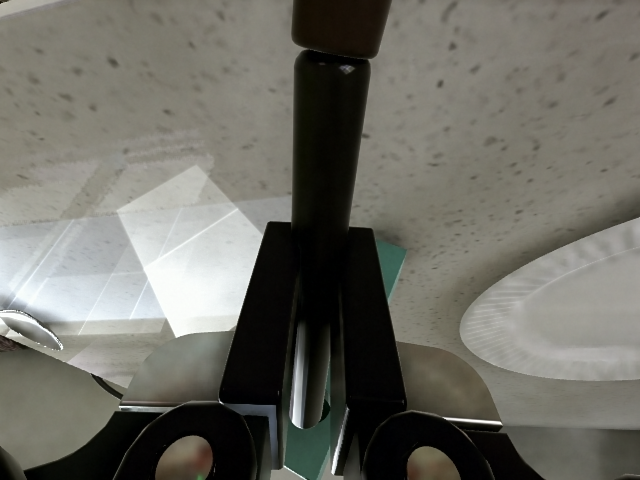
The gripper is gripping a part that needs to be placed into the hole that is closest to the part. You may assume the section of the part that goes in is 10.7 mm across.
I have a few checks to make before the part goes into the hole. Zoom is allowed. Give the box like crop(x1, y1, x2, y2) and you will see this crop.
crop(210, 310, 380, 480)
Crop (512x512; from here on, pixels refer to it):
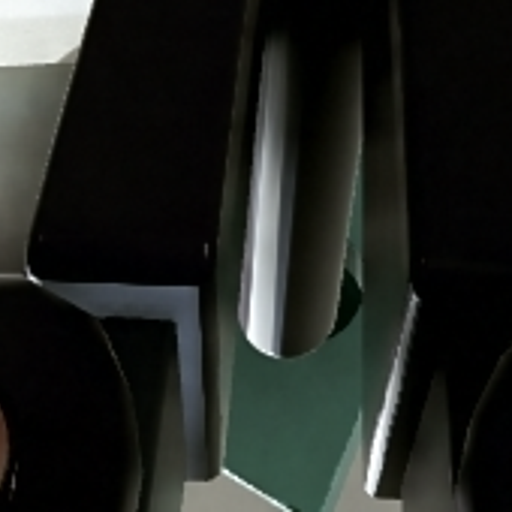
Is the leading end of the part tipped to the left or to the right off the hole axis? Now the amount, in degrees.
Left, 5°
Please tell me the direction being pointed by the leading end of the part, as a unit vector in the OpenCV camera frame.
[-0.06, 0.80, 0.60]
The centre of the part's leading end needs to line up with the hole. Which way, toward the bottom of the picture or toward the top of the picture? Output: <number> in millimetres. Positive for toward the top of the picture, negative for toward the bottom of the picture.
6.1
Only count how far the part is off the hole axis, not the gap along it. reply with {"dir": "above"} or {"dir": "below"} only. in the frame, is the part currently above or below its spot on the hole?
{"dir": "below"}
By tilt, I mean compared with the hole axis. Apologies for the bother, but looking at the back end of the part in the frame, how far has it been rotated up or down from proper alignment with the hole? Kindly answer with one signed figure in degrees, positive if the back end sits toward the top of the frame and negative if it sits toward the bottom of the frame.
+14°
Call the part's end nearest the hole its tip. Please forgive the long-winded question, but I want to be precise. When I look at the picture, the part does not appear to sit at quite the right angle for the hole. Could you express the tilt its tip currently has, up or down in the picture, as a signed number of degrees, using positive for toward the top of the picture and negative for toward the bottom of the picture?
-14°
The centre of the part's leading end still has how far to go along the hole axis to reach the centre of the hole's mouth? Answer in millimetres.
Unclear when looking along the axis: about 7 to 21 mm. A side view would settle it.
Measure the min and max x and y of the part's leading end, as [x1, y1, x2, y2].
[238, 265, 334, 365]
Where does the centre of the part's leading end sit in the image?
(286, 313)
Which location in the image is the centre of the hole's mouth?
(310, 280)
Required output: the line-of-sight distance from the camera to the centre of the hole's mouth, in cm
13.2 cm
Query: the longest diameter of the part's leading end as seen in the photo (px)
100 px
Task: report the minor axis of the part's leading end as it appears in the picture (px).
96 px
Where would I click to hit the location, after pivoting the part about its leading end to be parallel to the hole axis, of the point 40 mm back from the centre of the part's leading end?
(255, 202)
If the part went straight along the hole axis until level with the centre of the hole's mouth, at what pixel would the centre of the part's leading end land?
(293, 337)
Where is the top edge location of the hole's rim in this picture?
(310, 222)
